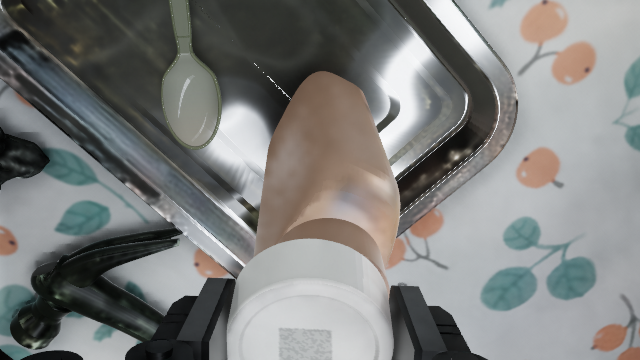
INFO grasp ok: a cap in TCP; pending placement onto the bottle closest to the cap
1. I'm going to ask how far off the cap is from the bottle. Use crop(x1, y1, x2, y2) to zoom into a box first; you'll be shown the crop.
crop(130, 20, 470, 360)
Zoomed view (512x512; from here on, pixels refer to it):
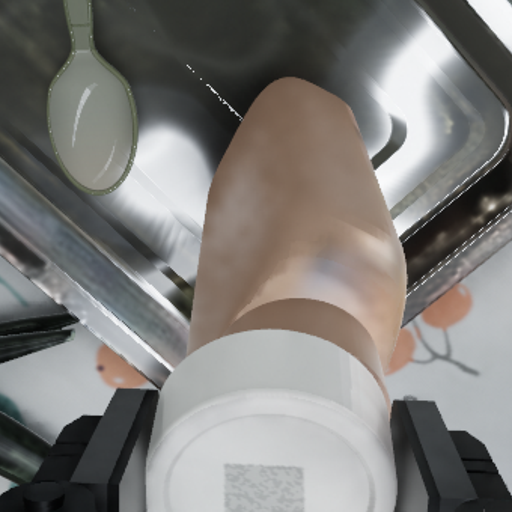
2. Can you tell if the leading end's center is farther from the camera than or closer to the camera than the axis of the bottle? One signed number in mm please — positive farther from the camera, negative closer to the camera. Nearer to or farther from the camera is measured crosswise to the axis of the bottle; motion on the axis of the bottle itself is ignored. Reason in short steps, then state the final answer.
Leading end at [271, 427], bottle at [299, 423]
Gap along the axis ≈ 16.3 mm
Pushed straight on, it lands at [269, 377]
Its miss has a component of 47.1 px closer to the camera
Scale that way ≈ 4.35 px/mm
Offset = 47.1 / 4.35 = 10.8 mm
=> -10.8
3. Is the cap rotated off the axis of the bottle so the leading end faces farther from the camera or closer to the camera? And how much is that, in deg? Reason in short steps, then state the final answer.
Leading end at [271, 427]
10 mm back along its center line: [270, 465]
If it were straight, that would be at [272, 462]
The difference has a component of 3.0 px farther from the camera
At about 4.94 px/mm, that's 3.0 / 4.94 = 0.6 mm
Its back end leans asin(0.6 / 10) = 3° that way, so its leading end points closer to the camera
=> closer, 3°
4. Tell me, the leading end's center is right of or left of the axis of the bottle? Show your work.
Leading end at [271, 427], bottle at [299, 423]
Gap along the axis ≈ 16.3 mm
Pushed straight on, it lands at [269, 377]
Its miss has a component of 27.4 px left
Scale that way ≈ 5.13 px/mm
Offset = 27.4 / 5.13 = 5.3 mm
=> left
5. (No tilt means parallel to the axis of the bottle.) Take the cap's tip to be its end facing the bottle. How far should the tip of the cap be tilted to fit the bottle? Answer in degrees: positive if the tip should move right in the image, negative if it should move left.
-2°
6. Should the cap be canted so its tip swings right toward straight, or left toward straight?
Left
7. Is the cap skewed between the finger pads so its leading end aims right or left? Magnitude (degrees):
0°
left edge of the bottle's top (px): [205, 428]
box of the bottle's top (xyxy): [207, 342, 392, 497]
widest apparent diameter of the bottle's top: 186 px
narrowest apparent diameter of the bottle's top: 155 px
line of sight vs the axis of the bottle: 35°
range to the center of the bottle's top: 18.3 cm
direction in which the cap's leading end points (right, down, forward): [0.00, -0.45, 0.89]
